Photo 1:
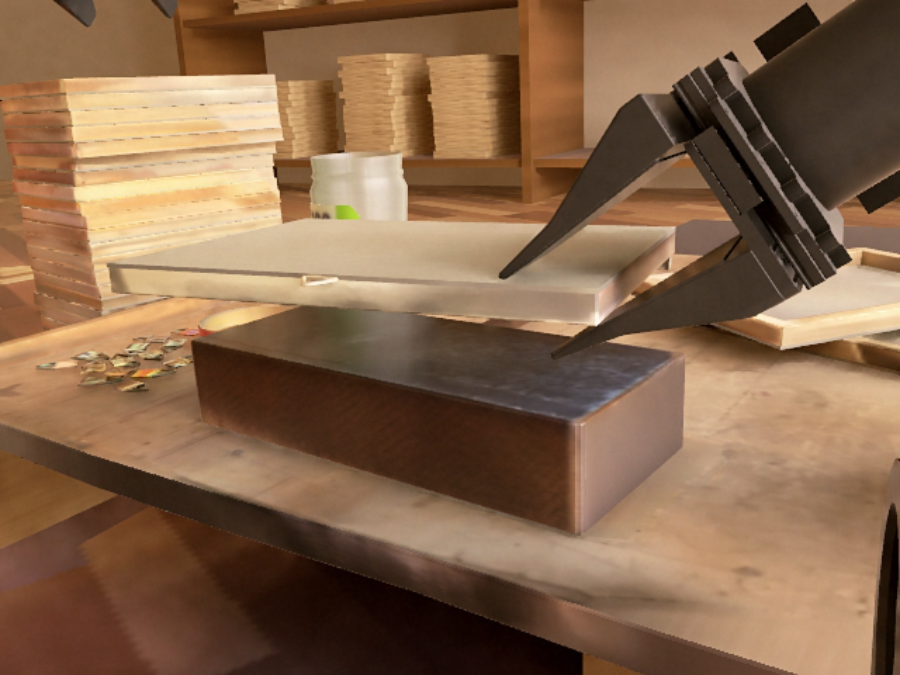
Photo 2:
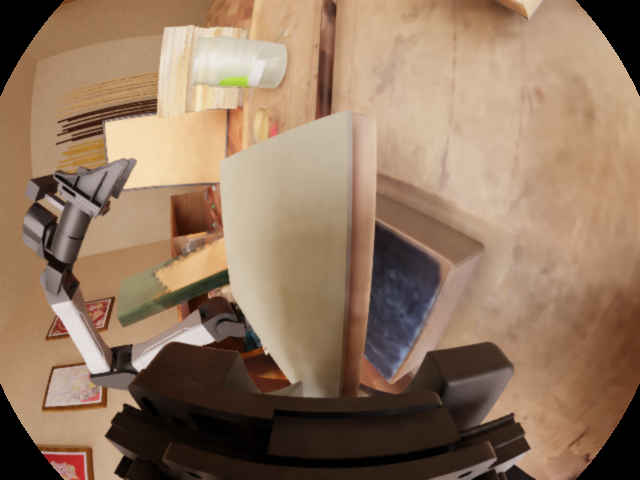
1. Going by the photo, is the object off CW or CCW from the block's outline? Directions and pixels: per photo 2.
It's off 13.5° CCW.
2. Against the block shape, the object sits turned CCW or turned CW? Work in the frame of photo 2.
CCW
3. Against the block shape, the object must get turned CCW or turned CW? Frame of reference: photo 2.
CW
